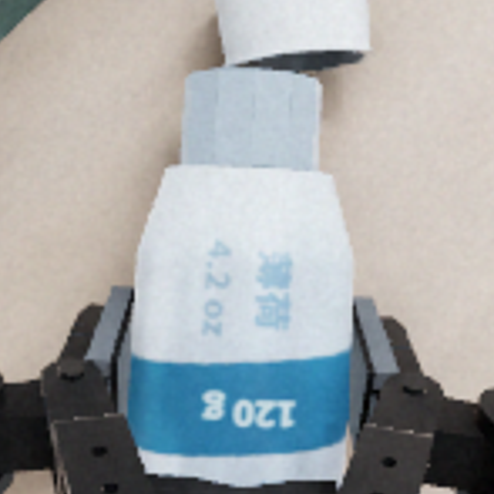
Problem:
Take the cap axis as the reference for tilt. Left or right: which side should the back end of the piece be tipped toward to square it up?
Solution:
Right
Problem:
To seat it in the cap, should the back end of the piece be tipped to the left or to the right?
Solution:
right
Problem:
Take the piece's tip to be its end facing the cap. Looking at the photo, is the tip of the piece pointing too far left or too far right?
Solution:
It's pointing too far right.
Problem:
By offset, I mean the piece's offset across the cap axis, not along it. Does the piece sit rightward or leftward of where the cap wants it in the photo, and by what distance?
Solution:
Leftward, 11 mm
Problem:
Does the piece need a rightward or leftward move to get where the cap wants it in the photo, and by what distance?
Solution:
Rightward, 11 mm
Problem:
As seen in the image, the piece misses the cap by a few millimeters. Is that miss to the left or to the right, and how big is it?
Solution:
To the left, 11 mm
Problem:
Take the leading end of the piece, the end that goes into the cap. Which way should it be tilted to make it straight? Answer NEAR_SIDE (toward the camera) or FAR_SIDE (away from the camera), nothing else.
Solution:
NEAR_SIDE
